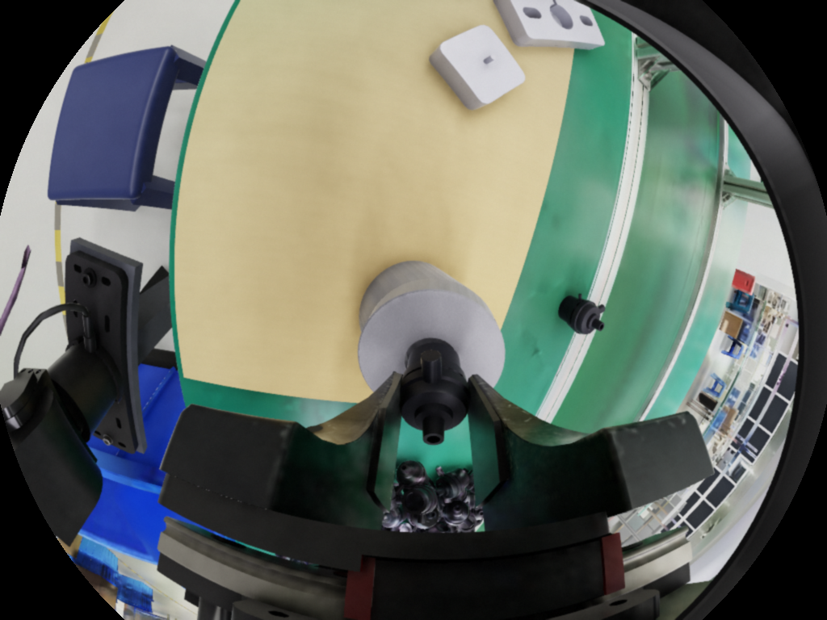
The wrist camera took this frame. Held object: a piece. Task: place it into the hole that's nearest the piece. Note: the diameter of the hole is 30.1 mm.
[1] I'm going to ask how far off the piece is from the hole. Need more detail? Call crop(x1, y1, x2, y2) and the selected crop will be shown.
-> crop(340, 300, 510, 470)
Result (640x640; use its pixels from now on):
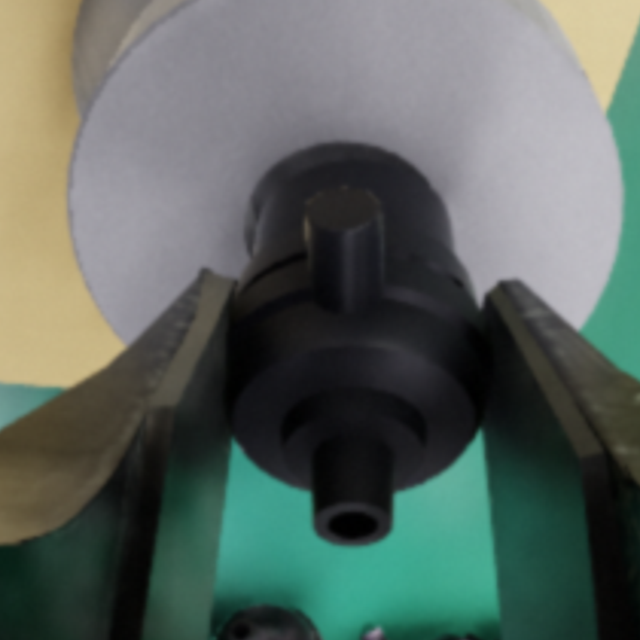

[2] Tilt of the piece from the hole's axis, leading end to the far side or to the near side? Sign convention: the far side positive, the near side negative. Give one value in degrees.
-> -10

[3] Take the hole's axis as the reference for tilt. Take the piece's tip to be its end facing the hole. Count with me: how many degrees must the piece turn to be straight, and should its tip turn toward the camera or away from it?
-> 10 degrees, away from the camera.

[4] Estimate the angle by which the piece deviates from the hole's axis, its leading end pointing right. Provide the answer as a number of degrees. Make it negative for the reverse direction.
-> -1

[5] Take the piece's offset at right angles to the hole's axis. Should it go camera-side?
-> No.

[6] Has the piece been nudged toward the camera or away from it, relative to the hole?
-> Toward it
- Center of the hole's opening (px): (343, 231)
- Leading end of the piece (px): (354, 237)
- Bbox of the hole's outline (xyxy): [243, 141, 443, 313]
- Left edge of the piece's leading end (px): (256, 235)
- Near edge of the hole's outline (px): (345, 141)
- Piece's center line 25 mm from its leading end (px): (354, 363)
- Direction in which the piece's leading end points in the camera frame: [0.06, -0.50, 0.86]
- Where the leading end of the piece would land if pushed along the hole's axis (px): (355, 220)
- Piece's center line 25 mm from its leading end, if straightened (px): (352, 338)
